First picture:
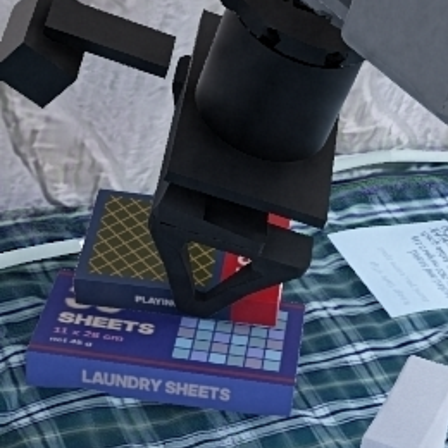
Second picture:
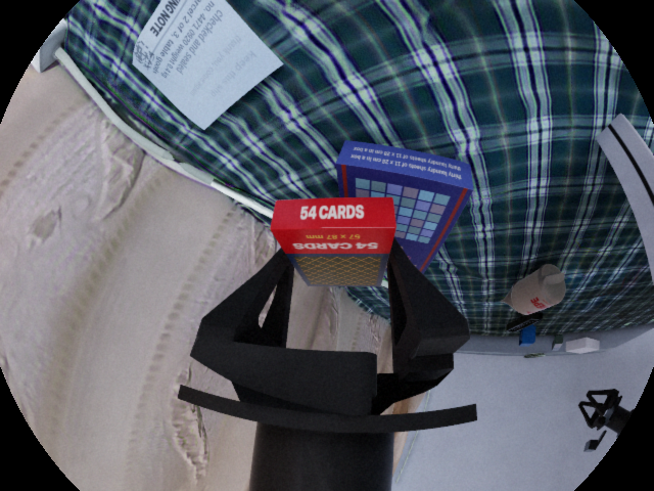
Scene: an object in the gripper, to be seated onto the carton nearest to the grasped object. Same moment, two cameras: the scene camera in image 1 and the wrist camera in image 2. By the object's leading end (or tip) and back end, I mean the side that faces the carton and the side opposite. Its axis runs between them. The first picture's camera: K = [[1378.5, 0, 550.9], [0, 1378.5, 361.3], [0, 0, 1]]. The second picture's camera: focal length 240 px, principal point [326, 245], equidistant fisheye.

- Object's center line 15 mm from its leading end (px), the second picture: [339, 261]
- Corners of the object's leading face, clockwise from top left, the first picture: [99, 214], [288, 238], [276, 328], [74, 305]
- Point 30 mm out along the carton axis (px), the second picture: [383, 281]
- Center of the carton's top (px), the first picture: [174, 325]
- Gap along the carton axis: 9.3 mm
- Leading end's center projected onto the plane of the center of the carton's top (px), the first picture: [184, 286]
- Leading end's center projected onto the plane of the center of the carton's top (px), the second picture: [343, 228]
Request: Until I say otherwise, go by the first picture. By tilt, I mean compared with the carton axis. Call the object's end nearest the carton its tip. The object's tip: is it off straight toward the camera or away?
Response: Away, by 13°.
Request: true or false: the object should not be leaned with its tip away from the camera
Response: true
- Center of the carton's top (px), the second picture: [391, 238]
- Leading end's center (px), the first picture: [186, 270]
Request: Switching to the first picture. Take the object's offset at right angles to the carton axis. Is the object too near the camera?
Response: No
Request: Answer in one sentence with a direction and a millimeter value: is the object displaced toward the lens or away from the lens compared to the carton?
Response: It is displaced 32.2 mm away from the lens.
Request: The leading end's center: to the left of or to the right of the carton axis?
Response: Right
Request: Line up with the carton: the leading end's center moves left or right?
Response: Left
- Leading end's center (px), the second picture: [340, 240]
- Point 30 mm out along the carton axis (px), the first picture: [178, 271]
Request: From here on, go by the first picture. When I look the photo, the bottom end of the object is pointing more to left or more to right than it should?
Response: right
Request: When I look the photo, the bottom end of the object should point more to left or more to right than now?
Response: left
